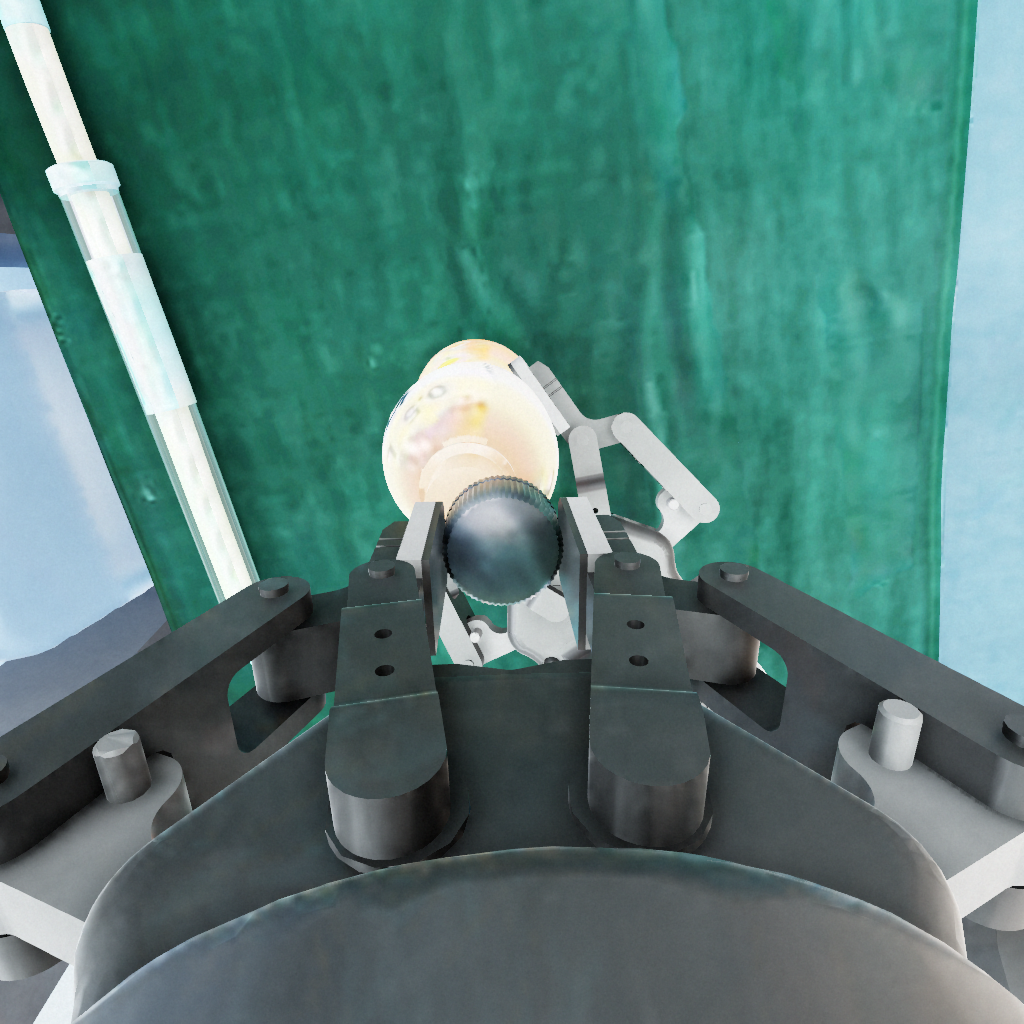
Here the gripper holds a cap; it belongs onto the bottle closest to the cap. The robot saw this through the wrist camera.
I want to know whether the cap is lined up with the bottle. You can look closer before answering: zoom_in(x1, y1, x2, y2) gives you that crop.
zoom_in(360, 330, 650, 620)
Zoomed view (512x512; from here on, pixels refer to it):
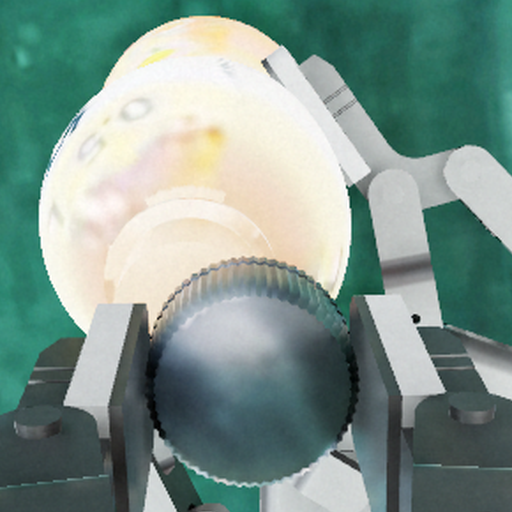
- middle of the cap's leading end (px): [250, 354]
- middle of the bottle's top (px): [188, 314]
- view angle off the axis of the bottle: 19°
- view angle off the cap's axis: 17°
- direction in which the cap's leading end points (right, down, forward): [-0.04, -0.27, 0.96]
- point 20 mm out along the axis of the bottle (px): [184, 359]
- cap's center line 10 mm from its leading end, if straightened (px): [251, 380]
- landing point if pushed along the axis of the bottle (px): [247, 313]
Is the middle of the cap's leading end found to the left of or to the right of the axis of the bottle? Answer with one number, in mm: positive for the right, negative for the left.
10
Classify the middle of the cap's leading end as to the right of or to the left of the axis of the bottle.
right
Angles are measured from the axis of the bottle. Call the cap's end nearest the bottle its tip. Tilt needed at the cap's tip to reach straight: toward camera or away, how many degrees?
Toward, 4°
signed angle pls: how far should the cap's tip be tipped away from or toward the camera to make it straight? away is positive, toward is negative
-4°
